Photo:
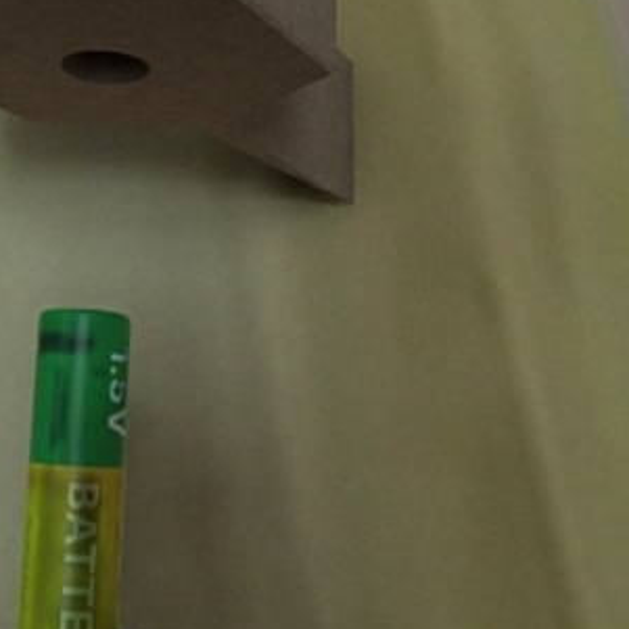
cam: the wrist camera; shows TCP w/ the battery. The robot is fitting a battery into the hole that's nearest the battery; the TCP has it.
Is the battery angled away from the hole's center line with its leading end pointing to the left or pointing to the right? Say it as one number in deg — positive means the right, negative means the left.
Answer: -1.2
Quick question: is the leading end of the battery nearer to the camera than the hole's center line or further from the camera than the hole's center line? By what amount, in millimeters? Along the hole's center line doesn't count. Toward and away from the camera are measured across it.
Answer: 3 mm nearer
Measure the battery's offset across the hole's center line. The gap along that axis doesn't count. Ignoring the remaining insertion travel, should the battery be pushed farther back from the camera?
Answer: Yes.
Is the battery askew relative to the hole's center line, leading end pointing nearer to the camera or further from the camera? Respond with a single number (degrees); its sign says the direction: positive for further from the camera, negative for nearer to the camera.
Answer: +1.2
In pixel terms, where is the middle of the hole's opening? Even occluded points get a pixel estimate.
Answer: (105, 67)
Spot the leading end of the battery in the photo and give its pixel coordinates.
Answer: (85, 313)
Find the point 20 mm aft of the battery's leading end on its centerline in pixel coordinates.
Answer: (74, 503)
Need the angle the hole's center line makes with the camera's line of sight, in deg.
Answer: 69.1
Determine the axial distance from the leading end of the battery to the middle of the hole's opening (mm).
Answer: 31
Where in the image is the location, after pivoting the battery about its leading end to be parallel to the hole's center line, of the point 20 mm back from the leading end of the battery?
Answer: (70, 503)
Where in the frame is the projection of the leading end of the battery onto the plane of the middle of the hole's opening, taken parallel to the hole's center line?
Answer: (105, 59)
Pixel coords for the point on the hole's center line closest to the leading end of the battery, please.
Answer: (86, 315)
